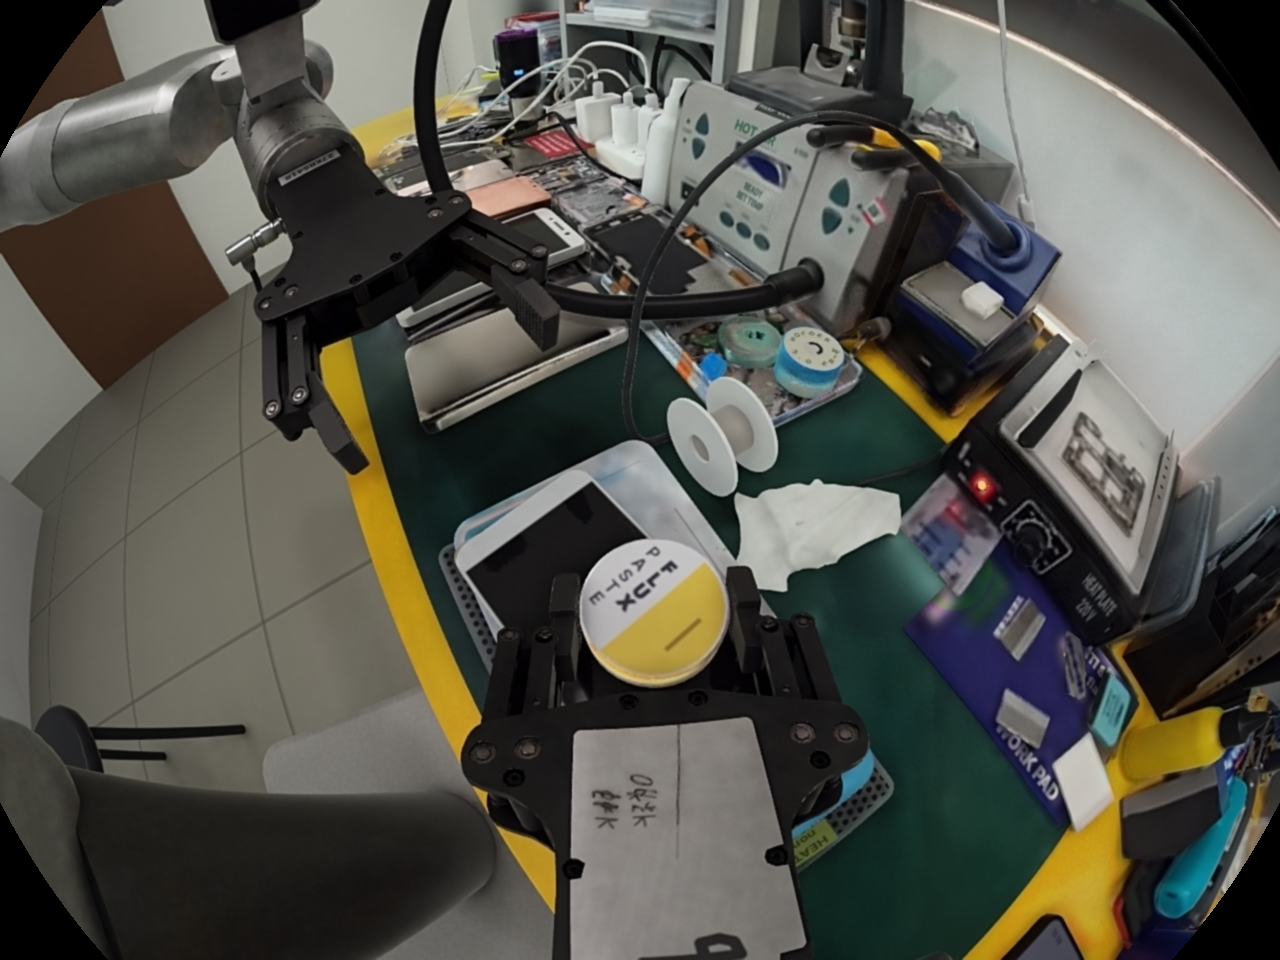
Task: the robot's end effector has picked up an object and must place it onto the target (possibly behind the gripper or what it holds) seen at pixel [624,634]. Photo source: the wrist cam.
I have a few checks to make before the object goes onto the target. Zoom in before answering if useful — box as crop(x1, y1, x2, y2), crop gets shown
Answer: crop(390, 260, 1090, 960)
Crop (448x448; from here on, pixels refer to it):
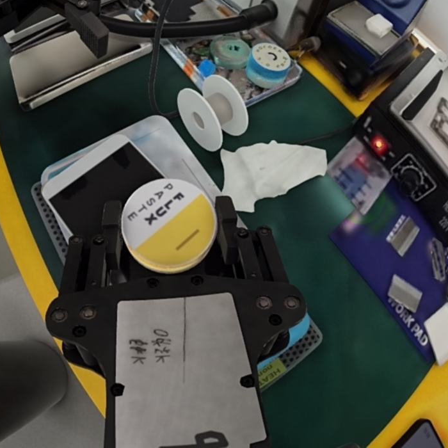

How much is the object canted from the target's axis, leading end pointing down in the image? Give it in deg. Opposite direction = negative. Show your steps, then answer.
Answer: Leading end at (169, 230)
10 mm back along its center line: (169, 224)
If it were straight, that would be at (169, 225)
The difference has a component of 0.7 px up in the image
At about 1.84 px/mm, that's 0.7 / 1.84 = 0.4 mm
Its tail end leans asin(0.4 / 10) = 2° that way, so its leading end points down in the image
So: 2

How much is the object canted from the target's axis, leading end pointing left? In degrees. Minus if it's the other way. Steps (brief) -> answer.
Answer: Leading end at (169, 230)
10 mm back along its center line: (169, 224)
If it were straight, that would be at (169, 225)
The difference has a component of 0.3 px left
At about 1.94 px/mm, that's 0.3 / 1.94 = 0.2 mm
Its tail end leans asin(0.2 / 10) = 1° that way, so its leading end points right
So: -1

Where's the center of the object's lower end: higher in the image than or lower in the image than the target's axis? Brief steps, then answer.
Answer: Leading end at (169, 230), target at (150, 239)
Gap along the axis ≈ 3.8 mm
Pushed straight on, it lands at (168, 232)
Its miss has a component of 7.8 px up in the image
Scale that way ≈ 1.72 px/mm
Offset = 7.8 / 1.72 = 4.5 mm
So: Higher
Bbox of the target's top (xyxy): [36, 128, 278, 373]
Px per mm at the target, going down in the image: 1.7
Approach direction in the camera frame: [0.00, 0.53, 0.85]
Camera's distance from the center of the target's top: 17.7 cm
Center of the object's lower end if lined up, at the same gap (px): (149, 238)
